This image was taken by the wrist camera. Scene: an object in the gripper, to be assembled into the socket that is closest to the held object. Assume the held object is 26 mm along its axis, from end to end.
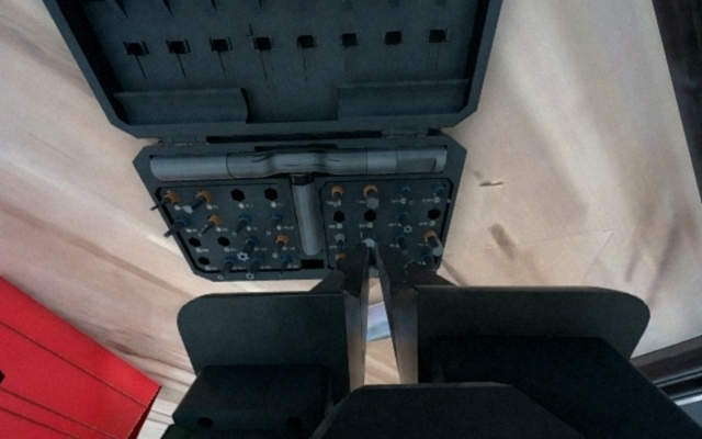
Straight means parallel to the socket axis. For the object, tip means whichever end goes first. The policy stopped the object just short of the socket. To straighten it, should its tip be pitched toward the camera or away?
Its tip should be pitched away from the camera.
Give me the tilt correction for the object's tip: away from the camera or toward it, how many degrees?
Away from the camera, 4°
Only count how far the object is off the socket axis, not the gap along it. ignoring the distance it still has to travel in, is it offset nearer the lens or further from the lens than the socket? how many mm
further from the lens, 4.6 mm
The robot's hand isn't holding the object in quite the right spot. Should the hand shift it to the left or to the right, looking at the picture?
It should shift it to the right.
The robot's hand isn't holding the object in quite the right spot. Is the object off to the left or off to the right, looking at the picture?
It's off to the left.
